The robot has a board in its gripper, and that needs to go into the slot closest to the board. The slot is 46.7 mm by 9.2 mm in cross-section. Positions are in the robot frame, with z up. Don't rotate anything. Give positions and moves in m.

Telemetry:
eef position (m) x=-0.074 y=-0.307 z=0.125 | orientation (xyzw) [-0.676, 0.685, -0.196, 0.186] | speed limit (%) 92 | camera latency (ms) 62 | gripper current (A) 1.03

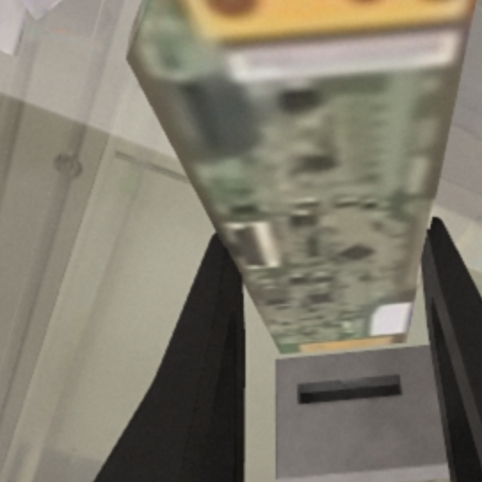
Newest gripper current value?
1.03 A
